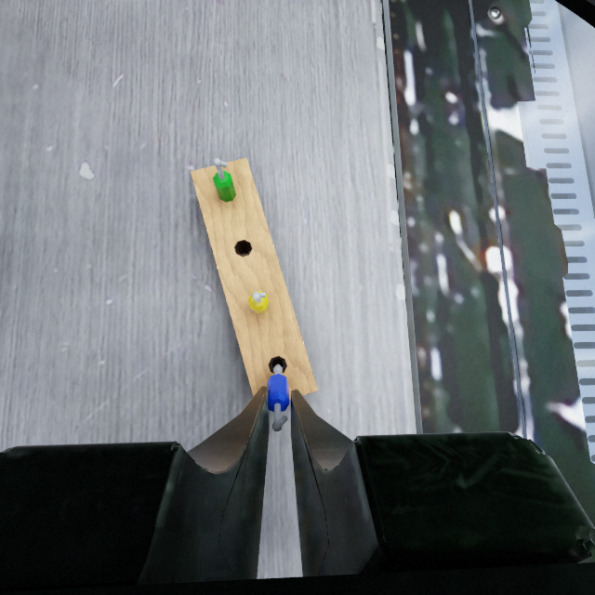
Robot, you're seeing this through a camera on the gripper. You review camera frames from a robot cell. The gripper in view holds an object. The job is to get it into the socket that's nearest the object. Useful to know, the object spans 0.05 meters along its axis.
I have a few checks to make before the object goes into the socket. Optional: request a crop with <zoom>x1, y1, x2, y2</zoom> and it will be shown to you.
<zoom>220, 330, 320, 430</zoom>
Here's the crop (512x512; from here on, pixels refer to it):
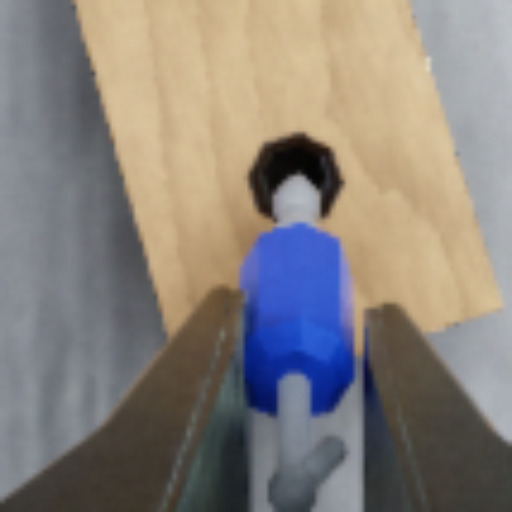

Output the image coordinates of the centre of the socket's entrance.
[295, 180]

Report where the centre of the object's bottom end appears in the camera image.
[297, 180]

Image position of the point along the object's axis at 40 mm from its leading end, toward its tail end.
[293, 424]

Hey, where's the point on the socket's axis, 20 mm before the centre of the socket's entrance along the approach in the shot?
[295, 190]

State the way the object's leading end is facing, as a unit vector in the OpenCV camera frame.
[-0.05, -0.27, 0.96]

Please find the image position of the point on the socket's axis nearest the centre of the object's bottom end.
[295, 181]

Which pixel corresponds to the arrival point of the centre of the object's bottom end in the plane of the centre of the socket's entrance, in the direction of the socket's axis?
[297, 180]

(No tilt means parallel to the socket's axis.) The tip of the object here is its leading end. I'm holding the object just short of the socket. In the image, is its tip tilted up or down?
Up
